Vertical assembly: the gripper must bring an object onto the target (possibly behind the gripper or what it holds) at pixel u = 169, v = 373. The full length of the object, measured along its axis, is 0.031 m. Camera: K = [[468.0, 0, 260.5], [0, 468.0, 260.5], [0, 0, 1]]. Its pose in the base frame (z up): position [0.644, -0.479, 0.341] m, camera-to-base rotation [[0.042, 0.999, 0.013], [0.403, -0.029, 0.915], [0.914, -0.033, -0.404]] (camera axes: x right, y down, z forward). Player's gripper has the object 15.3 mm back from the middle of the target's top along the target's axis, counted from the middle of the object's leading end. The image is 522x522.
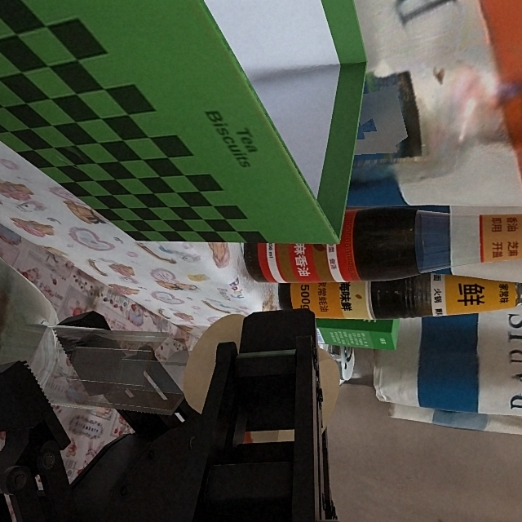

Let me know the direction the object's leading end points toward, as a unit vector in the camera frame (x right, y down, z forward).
[-0.77, -0.27, 0.58]
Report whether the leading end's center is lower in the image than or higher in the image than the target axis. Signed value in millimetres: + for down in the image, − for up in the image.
-4.2
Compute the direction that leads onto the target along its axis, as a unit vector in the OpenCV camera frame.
[-0.91, 0.03, 0.40]
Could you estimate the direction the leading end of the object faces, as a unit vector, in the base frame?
[-0.29, 0.23, -0.93]
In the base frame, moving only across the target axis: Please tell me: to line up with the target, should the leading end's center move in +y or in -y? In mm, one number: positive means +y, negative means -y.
-4.6
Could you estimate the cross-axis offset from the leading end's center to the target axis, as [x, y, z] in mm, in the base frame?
[3.1, -4.6, 0.0]
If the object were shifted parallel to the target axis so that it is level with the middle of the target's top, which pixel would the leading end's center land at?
[177, 359]
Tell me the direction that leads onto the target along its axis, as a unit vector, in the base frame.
[0.00, 0.00, -1.00]
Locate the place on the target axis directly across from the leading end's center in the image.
[214, 377]
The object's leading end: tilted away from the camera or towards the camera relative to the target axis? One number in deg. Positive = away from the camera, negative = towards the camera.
+9
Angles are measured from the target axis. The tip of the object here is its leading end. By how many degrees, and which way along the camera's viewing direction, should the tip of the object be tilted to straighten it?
9° toward the camera
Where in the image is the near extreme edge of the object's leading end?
[189, 356]
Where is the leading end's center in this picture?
[222, 362]
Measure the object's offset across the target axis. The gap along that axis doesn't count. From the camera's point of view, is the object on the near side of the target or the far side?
The far side.
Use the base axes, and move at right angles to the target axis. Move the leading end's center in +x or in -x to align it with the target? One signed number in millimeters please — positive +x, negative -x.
+3.1
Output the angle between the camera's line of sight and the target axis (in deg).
56
